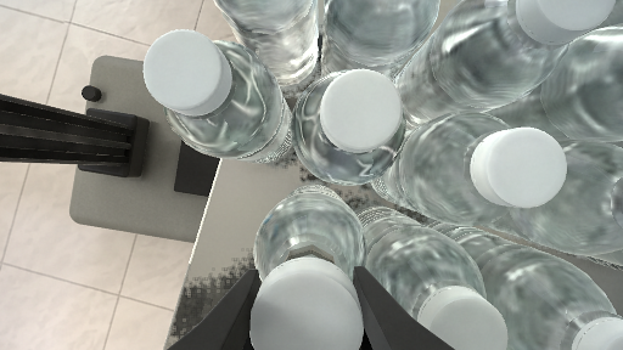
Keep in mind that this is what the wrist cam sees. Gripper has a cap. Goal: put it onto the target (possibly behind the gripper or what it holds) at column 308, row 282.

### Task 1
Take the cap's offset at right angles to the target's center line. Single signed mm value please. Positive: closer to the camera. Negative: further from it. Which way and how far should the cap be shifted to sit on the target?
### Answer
-1.5

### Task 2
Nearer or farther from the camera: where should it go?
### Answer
farther

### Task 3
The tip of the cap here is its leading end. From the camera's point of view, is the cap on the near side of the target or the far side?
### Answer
The near side.
